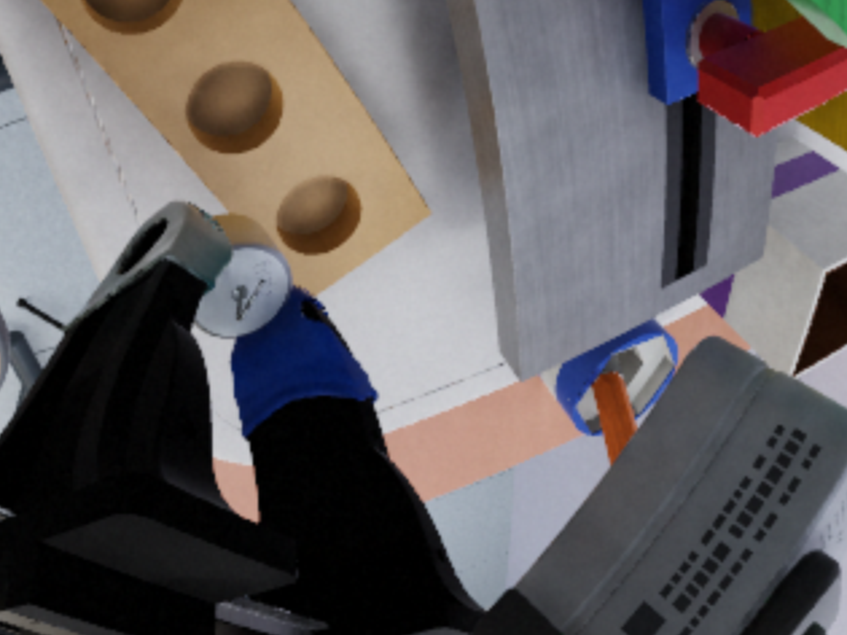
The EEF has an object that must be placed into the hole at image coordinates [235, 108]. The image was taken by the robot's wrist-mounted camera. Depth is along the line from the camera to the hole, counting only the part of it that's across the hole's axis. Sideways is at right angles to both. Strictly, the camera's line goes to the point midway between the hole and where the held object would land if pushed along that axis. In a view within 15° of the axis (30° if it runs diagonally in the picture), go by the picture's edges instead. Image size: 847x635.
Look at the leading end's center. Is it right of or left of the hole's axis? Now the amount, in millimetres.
Left, 18.3 mm

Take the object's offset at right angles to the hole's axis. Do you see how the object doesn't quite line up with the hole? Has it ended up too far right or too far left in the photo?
It's ended up too far left.

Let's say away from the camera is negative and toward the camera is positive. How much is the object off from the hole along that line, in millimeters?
-18.5 mm

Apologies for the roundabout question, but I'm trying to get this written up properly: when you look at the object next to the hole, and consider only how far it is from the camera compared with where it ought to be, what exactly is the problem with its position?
It's too far from the camera

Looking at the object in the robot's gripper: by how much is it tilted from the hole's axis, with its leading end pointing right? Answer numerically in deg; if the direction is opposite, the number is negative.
-6

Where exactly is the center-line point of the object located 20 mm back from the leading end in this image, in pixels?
(247, 306)

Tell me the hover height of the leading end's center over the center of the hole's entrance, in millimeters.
33.1 mm

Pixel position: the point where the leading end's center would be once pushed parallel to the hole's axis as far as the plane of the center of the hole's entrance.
(198, 194)
